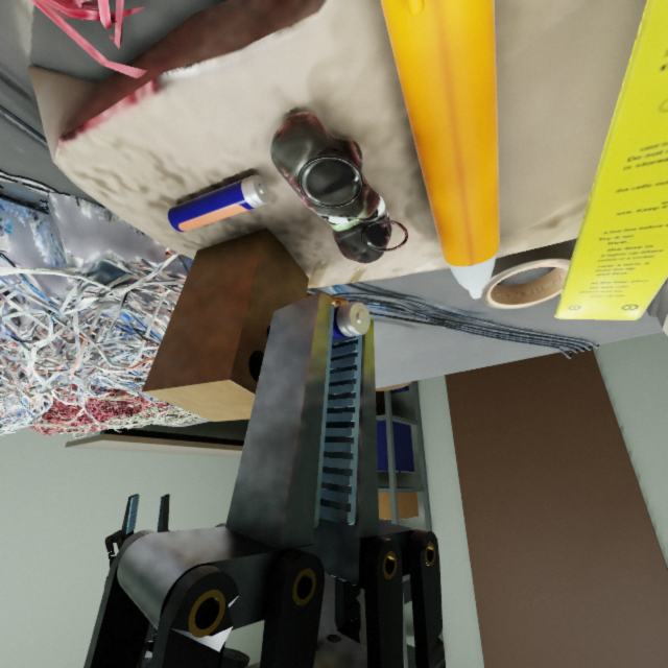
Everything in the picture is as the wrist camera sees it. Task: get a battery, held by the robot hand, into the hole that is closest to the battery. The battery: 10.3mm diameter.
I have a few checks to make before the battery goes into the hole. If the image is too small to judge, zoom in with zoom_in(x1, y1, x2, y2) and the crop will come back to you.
zoom_in(210, 270, 350, 410)
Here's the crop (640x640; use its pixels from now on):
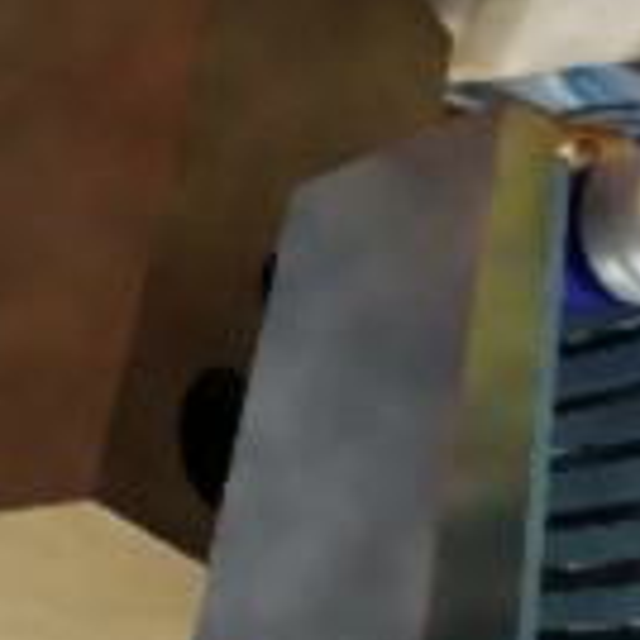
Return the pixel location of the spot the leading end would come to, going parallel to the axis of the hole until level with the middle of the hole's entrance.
(247, 305)
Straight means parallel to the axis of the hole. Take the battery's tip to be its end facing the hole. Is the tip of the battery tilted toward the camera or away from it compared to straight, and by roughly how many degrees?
Away from the camera, 22°
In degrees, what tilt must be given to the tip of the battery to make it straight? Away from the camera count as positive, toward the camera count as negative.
-22°
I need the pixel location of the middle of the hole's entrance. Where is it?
(226, 440)
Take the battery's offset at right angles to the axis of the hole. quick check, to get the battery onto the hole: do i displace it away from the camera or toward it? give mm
toward the camera, 6.1 mm
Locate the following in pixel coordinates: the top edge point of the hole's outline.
(214, 366)
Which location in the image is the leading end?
(307, 293)
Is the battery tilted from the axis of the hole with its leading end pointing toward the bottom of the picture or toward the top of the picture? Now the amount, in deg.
Up, 1°
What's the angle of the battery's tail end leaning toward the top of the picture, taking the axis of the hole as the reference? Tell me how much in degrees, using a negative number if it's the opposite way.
-1
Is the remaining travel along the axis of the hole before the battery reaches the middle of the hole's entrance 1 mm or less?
No
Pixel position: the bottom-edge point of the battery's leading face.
(317, 352)
